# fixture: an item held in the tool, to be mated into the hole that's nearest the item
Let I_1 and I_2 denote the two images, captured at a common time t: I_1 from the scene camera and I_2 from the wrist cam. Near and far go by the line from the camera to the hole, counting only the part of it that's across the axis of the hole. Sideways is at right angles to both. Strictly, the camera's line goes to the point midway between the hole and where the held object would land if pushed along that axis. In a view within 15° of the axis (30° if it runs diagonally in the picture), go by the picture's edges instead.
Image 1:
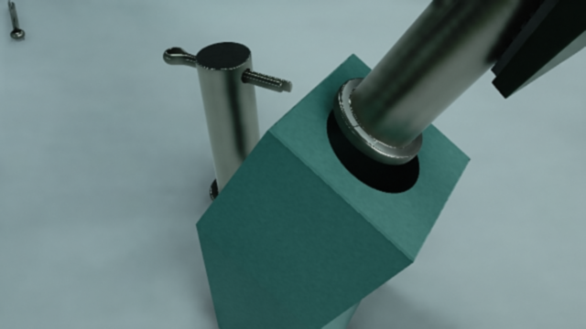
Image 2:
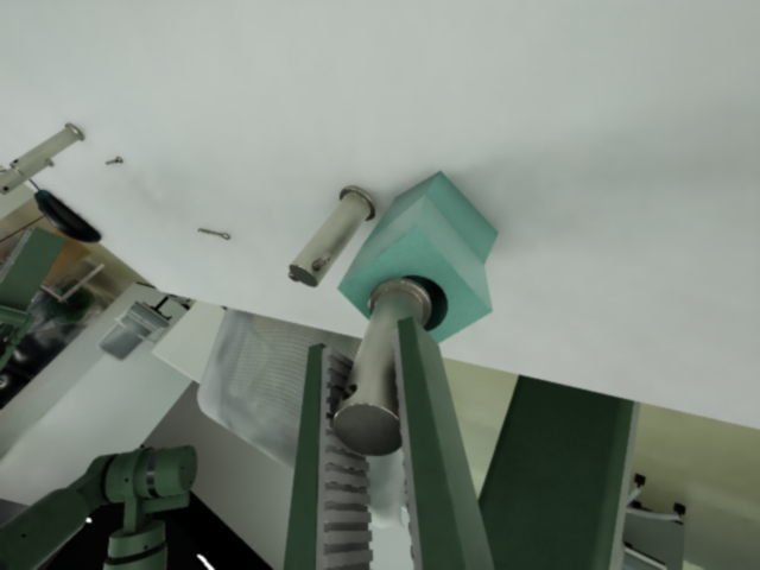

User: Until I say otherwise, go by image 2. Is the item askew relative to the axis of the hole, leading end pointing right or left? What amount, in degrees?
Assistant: Right, 0.3°
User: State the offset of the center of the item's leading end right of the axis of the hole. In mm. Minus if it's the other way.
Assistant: -6
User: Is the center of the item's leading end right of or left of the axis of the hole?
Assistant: Left
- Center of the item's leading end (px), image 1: (374,124)
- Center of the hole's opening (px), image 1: (374,145)
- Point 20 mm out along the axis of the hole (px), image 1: (422,97)
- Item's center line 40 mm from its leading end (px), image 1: (481,13)
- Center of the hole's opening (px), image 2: (413,305)
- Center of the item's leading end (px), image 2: (400,304)
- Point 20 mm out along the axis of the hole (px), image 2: (409,332)
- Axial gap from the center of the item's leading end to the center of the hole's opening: 2 mm
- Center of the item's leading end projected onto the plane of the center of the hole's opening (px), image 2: (400,302)
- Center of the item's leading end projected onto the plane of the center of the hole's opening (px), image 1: (370,128)
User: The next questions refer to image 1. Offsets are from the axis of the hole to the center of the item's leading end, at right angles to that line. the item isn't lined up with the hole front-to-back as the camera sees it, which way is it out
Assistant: back, away from the camera
